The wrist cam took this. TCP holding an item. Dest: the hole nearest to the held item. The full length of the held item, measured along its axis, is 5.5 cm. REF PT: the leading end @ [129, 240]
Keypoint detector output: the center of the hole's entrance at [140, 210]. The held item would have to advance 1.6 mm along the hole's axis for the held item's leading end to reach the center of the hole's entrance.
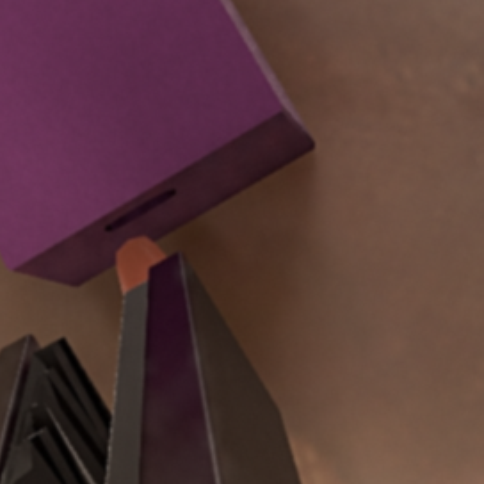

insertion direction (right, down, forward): [-0.44, -0.83, 0.35]
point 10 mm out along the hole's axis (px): [184, 293]
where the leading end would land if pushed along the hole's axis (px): [122, 227]
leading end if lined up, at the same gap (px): [147, 223]
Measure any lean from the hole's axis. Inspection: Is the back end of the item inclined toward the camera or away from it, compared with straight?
The back end is inclined 10° toward the camera.
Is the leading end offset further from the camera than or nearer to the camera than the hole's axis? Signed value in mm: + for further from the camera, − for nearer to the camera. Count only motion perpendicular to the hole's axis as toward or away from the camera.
3.2
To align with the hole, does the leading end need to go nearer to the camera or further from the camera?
nearer
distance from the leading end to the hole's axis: 4.1 mm
